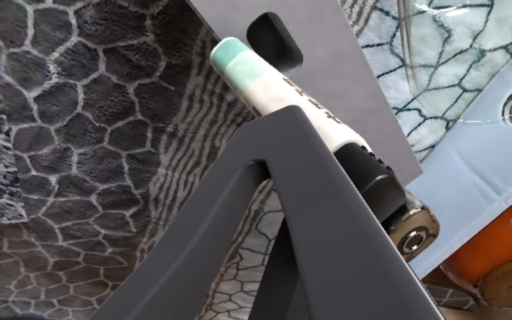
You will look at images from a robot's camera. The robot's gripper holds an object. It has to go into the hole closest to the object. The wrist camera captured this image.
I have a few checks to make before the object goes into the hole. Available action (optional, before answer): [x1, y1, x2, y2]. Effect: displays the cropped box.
[150, 0, 420, 270]
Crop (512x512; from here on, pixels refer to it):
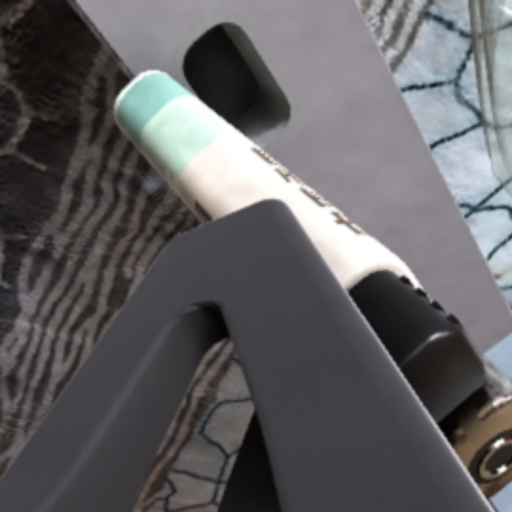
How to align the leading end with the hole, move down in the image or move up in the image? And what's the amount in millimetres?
Up, 5 mm
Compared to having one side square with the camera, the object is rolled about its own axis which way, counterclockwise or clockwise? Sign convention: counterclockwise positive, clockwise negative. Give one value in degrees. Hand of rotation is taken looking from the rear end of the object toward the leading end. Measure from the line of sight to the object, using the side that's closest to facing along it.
-4
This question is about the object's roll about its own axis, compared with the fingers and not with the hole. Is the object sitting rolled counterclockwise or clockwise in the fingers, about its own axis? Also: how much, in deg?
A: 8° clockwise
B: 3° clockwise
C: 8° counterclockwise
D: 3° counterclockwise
D
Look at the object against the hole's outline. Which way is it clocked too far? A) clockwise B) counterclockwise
B
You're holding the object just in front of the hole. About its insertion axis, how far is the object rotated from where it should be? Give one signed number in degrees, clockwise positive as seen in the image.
-3°
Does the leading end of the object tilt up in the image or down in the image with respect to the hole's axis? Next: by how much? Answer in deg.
Up, 1°
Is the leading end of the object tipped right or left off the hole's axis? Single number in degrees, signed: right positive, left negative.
-4
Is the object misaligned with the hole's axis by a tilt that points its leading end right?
No
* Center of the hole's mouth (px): (238,90)
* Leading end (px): (169,131)
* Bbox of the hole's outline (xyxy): [182, 22, 290, 152]
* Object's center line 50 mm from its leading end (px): (308,266)
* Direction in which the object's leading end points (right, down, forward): [-0.37, -0.52, 0.77]
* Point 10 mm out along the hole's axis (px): (259,107)
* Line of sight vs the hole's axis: 26°
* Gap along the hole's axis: 2 mm
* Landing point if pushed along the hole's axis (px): (166,127)
